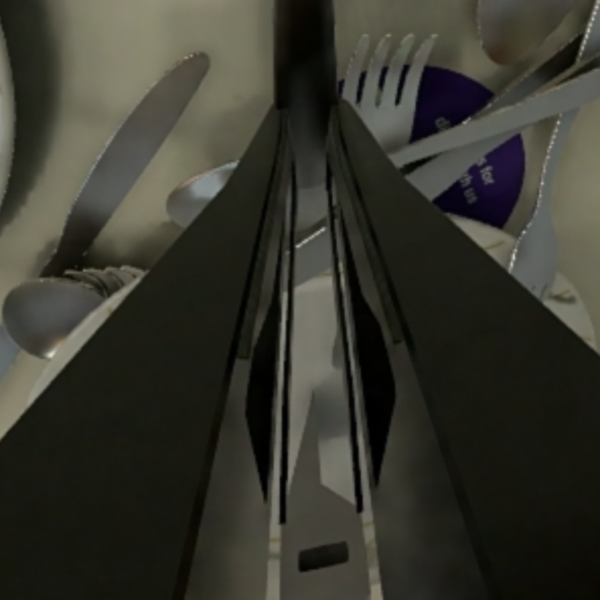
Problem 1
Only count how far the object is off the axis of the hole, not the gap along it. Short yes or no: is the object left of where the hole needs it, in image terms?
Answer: Yes

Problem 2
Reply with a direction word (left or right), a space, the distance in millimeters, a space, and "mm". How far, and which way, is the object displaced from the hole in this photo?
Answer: left 6.1 mm

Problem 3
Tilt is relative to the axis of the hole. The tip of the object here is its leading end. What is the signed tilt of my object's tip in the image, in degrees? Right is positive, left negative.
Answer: 2°

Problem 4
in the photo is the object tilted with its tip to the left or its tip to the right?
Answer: right

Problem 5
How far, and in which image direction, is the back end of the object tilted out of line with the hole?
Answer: 2° to the left

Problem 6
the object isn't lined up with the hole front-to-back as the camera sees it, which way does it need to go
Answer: forward, toward the camera

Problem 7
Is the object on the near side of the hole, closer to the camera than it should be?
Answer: No

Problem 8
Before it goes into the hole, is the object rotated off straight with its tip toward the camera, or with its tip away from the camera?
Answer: It's rotated with its tip away from the camera.

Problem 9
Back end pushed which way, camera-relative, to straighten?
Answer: Away from the camera.

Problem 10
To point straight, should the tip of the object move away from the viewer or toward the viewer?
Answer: toward
